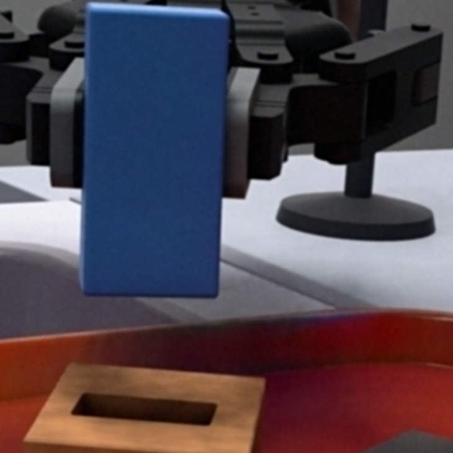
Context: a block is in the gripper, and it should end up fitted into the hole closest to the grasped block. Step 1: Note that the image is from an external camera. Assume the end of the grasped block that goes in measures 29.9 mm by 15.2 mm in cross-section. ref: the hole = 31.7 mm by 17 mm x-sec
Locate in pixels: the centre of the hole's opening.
(145, 409)

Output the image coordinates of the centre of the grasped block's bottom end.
(148, 290)

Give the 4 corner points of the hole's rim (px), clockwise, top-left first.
(82, 392), (217, 403), (211, 426), (69, 414)

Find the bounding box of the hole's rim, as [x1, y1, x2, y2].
[69, 392, 217, 426]

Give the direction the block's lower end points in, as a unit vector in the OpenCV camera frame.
[-0.07, 0.96, 0.28]

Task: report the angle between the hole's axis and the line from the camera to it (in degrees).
72

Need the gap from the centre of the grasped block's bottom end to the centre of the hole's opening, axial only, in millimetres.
29.2

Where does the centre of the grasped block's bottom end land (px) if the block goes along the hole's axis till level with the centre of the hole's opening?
(142, 416)

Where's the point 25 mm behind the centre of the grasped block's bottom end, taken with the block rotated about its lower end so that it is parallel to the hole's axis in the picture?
(153, 177)

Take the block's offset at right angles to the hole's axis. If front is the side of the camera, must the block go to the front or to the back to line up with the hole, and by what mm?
To the back, 5.6 mm.

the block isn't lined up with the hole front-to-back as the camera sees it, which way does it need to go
back, away from the camera

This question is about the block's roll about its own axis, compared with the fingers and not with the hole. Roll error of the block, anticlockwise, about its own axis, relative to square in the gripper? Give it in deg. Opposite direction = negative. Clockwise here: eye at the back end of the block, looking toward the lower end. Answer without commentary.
13

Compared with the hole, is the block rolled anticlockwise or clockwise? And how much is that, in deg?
14 degrees anticlockwise

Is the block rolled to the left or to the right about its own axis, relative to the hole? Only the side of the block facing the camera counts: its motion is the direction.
Right

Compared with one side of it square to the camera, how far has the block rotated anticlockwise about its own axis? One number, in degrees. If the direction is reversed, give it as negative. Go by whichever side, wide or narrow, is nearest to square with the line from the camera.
7

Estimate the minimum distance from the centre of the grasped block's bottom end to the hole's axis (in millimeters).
5.6
